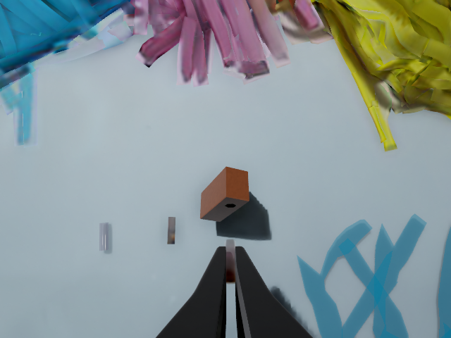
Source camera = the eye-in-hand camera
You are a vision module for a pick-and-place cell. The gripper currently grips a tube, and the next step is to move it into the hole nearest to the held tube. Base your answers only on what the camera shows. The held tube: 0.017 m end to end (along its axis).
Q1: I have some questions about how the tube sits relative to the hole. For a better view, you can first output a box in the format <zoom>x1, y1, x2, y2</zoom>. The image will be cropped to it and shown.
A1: <zoom>160, 170, 310, 320</zoom>
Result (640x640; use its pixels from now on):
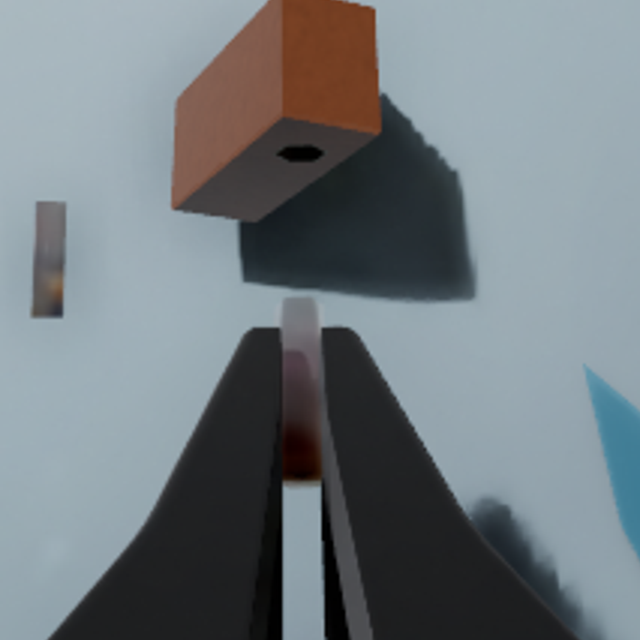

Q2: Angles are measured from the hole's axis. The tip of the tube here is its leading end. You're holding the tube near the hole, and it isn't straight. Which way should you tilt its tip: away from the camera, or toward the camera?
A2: toward

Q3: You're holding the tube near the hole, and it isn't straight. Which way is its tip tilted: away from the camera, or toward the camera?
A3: away

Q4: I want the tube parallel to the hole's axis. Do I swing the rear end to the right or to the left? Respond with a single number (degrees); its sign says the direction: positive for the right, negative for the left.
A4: 0

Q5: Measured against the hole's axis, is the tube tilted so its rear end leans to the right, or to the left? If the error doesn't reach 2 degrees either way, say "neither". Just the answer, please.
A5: neither

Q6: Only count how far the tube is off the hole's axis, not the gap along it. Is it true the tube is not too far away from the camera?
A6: Yes

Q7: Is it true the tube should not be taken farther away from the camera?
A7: No

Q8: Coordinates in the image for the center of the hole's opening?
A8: [300, 153]

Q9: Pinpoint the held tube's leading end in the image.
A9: [299, 306]

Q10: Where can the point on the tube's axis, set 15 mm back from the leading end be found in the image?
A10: [301, 458]

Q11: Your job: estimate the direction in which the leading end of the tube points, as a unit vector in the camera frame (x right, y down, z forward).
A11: [0.00, -0.75, 0.66]

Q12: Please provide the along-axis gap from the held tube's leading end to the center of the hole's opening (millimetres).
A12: 19.5 mm

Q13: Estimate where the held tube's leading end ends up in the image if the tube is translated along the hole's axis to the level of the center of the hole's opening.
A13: [297, 126]
